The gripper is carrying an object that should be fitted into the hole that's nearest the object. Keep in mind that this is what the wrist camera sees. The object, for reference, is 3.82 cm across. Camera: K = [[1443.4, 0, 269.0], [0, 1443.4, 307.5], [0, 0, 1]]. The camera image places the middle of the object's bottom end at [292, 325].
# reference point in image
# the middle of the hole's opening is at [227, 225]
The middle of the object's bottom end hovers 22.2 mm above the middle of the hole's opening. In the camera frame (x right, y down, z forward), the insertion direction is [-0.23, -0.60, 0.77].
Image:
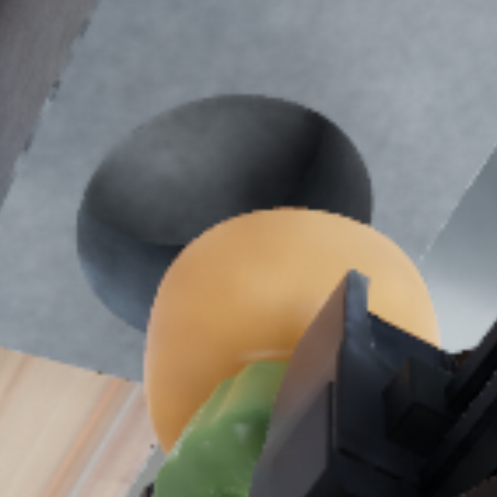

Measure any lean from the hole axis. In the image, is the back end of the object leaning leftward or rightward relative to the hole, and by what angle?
Leftward, 11°

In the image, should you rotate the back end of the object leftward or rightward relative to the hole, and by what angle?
Rightward, 11°

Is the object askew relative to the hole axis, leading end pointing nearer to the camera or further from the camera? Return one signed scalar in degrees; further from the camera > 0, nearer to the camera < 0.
10

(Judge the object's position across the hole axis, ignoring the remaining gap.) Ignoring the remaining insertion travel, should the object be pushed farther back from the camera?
No.

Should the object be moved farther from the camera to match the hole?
No

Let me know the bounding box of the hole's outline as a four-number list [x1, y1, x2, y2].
[76, 95, 373, 344]

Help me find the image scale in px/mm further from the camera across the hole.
5.6

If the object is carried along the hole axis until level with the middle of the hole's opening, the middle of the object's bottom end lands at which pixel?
[256, 233]
